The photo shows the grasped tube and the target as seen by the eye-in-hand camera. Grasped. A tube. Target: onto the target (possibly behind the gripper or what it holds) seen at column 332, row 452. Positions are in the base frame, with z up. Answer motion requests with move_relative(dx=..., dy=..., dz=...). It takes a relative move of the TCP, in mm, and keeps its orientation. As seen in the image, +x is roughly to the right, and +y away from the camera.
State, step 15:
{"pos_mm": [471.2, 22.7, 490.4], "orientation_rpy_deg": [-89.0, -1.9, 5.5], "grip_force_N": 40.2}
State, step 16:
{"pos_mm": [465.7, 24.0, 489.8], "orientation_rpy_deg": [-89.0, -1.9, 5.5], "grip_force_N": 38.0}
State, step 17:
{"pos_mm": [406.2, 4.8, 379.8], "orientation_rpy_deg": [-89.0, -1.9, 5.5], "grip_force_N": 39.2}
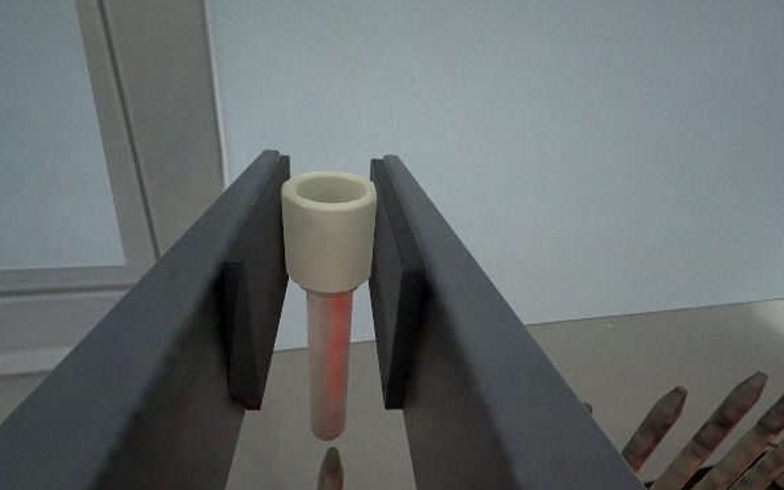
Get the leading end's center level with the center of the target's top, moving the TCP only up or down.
move_relative(dx=0.0, dy=0.0, dz=-1.7)
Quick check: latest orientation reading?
[-89.0, -1.9, 5.5]
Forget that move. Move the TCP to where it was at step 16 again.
move_relative(dx=59.5, dy=19.2, dz=110.0)
